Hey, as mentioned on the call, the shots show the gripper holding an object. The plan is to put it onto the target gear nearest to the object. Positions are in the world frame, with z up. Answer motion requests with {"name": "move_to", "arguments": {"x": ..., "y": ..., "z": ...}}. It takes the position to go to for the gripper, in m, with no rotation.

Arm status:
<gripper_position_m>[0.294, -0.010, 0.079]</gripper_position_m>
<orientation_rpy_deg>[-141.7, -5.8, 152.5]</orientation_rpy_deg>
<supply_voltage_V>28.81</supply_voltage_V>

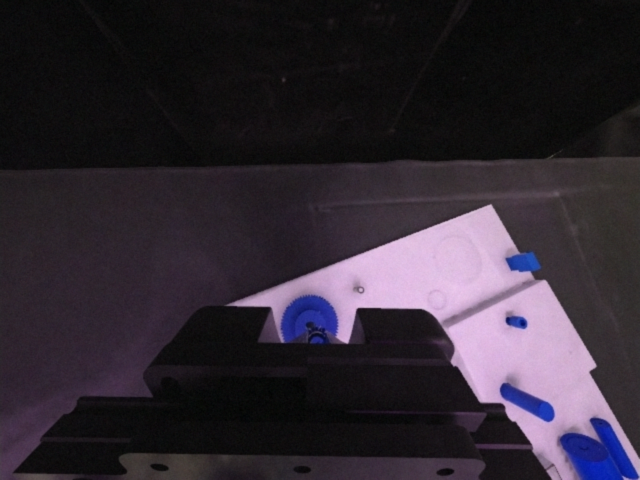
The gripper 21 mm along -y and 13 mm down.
{"name": "move_to", "arguments": {"x": 0.294, "y": -0.031, "z": 0.066}}
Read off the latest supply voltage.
28.81 V
